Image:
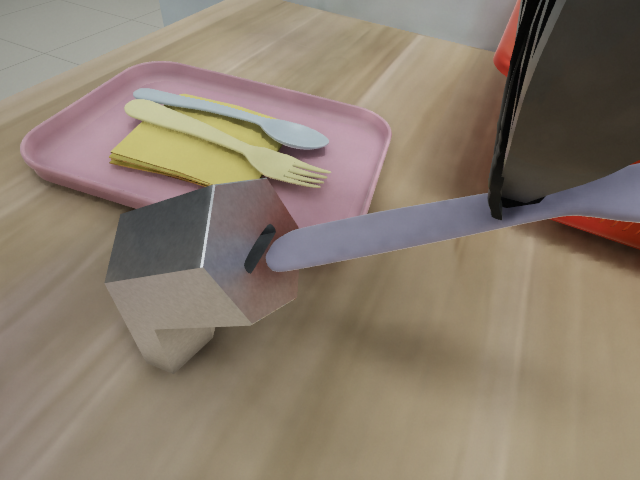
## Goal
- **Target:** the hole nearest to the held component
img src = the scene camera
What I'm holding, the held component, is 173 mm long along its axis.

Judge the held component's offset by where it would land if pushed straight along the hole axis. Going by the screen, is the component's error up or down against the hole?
The error is down on the screen.

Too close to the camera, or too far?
Too far.
